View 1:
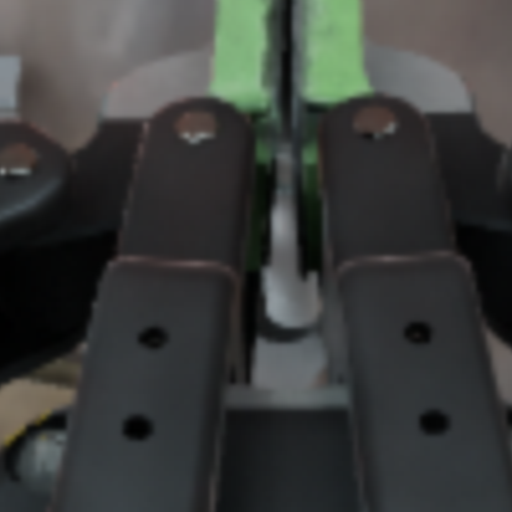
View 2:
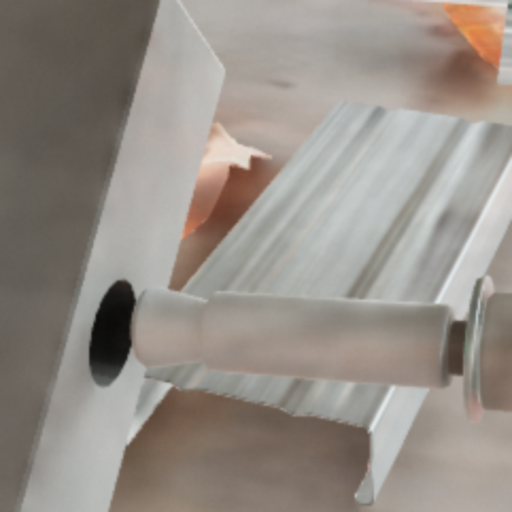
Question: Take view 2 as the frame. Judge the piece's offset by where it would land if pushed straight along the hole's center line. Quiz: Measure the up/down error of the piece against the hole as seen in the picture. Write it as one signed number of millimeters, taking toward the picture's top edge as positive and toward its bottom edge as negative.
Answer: +1.5 mm
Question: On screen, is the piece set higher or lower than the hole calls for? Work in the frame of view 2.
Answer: higher
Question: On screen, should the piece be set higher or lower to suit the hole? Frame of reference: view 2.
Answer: lower
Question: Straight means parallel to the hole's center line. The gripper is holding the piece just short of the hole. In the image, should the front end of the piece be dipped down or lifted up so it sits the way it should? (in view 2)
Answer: up
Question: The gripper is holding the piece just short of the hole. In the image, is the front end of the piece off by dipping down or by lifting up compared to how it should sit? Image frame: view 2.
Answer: down
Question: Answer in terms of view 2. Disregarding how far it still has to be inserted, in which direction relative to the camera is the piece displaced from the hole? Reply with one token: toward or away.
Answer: toward
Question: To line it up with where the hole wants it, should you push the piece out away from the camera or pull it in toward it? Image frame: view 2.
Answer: Push out
